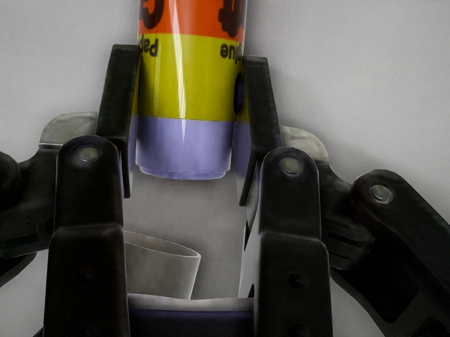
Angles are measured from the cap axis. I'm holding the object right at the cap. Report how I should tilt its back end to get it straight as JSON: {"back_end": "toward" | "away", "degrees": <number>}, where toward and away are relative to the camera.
{"back_end": "away", "degrees": 10}
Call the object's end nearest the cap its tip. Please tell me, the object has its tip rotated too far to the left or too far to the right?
Too far to the right.
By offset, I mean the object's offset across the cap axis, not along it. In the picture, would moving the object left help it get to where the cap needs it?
Yes
